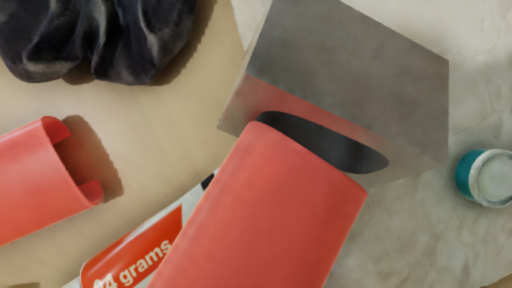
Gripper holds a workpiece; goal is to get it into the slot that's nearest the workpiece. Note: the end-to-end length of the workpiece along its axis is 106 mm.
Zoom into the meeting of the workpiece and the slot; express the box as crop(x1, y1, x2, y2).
crop(160, 28, 420, 288)
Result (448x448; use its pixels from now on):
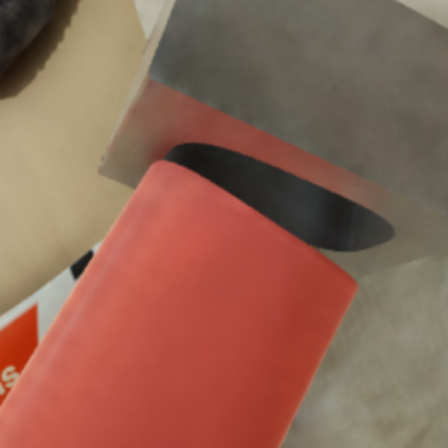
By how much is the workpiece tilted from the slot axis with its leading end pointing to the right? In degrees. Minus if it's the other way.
+14
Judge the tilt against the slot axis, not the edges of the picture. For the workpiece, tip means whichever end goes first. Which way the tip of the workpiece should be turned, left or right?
It should be turned to the left.
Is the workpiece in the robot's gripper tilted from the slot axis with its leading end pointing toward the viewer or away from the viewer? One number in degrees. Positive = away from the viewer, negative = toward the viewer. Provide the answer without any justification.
-1
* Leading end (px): [250, 228]
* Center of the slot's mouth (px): [275, 201]
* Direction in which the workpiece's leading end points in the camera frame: [0.51, -0.79, 0.34]
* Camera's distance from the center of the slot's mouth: 9.2 cm
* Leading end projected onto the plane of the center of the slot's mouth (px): [257, 202]
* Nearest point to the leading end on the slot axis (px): [269, 229]
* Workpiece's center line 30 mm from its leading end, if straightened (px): [209, 402]
